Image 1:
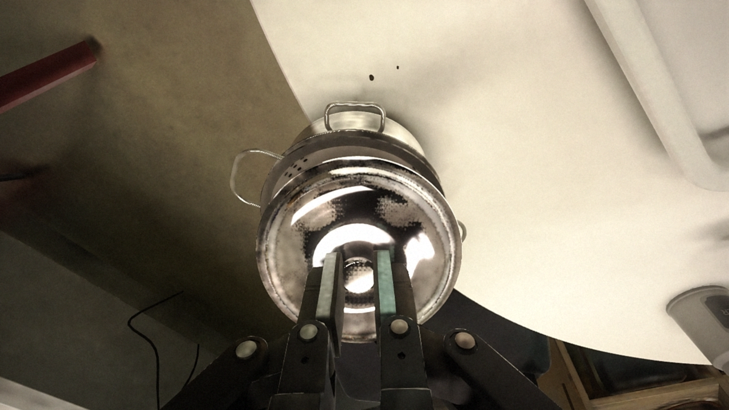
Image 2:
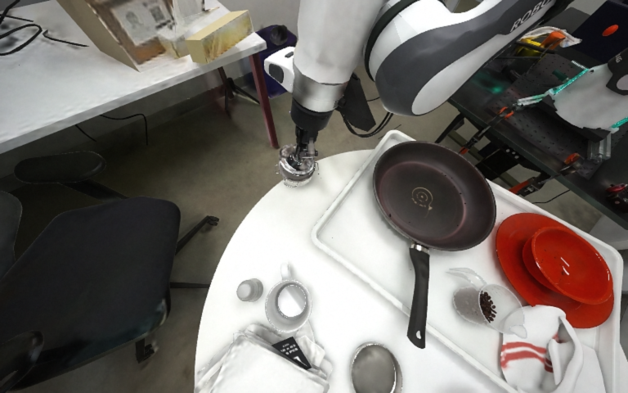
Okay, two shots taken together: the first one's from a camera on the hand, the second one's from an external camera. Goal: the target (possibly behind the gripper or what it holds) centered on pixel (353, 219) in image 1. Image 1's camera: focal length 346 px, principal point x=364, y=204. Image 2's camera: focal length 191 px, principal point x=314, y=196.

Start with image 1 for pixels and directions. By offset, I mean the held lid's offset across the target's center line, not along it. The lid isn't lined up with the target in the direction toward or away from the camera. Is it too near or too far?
Too near
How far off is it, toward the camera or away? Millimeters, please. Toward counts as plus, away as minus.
+1.9 mm
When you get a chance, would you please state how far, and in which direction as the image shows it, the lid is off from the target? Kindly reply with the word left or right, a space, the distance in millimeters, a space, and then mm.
right 4.0 mm
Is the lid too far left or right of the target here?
right
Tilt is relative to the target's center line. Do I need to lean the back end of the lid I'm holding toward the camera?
No.
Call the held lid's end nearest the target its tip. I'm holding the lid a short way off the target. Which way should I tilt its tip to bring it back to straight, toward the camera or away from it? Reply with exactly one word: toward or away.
toward
